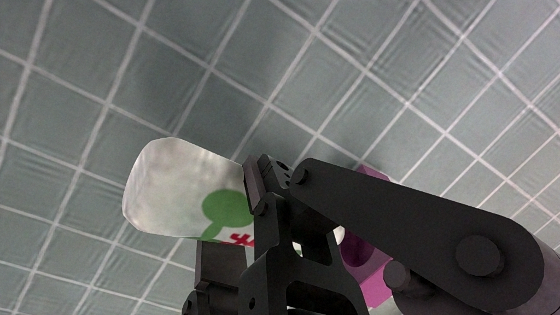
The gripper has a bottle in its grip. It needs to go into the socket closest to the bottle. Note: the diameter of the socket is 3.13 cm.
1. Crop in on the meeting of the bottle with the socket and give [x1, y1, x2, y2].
[190, 75, 430, 315]
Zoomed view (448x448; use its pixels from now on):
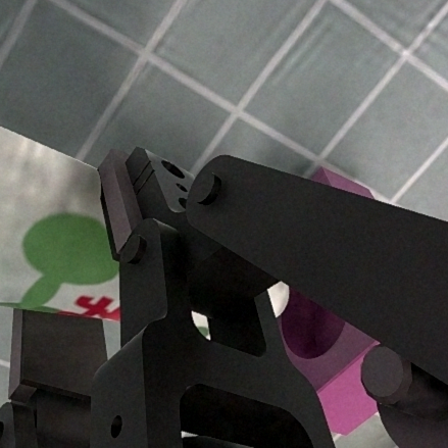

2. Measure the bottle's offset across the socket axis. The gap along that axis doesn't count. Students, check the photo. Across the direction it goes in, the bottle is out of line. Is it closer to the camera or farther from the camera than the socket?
Farther

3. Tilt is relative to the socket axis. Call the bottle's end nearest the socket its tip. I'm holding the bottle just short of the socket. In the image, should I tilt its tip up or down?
Down

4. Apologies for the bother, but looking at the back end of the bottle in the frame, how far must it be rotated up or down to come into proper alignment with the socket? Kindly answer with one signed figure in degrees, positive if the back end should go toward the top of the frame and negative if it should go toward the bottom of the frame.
+2°

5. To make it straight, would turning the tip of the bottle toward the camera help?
Yes

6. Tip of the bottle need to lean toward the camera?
Yes
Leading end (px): (269, 293)
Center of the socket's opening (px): (312, 306)
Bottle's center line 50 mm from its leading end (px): (155, 261)
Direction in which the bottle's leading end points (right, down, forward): [0.74, 0.33, 0.58]
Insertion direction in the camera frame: [0.87, 0.38, 0.31]
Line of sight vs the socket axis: 52°
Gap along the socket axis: 0.008 m
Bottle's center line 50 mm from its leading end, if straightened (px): (134, 245)
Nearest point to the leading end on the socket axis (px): (293, 299)
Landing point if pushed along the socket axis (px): (287, 300)
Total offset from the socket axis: 0.013 m
